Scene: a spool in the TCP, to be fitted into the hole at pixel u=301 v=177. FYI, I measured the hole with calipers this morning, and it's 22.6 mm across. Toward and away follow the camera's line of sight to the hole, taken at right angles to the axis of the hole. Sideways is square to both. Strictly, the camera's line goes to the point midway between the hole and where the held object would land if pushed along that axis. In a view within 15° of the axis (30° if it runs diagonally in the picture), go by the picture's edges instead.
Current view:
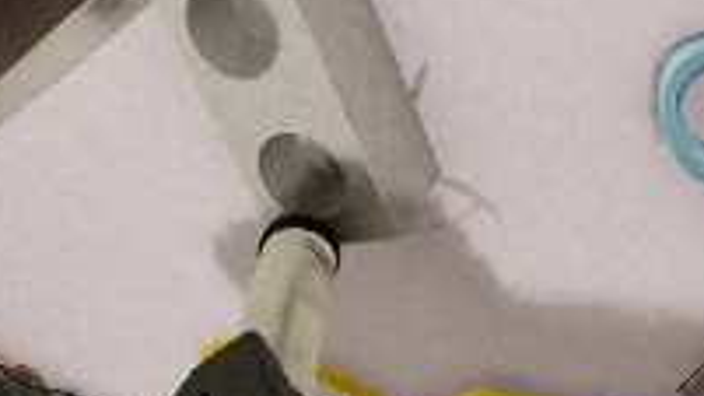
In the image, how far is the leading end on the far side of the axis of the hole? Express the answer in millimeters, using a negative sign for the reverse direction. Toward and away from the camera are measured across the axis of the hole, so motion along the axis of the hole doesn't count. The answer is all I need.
11.6
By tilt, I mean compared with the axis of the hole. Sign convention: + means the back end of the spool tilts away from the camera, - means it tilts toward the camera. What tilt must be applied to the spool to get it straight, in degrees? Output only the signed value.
+14
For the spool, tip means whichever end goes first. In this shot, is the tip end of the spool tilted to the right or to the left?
It's tilted to the left.
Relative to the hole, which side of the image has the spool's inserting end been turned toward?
Left
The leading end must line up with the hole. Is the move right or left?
Left
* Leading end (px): [301, 246]
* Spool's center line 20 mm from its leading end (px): [288, 305]
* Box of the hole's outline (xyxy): [257, 132, 347, 219]
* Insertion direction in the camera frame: [0.45, -0.49, 0.75]
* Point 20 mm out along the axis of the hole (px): [256, 228]
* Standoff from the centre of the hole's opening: 5.4 mm
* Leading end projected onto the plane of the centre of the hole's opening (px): [311, 232]
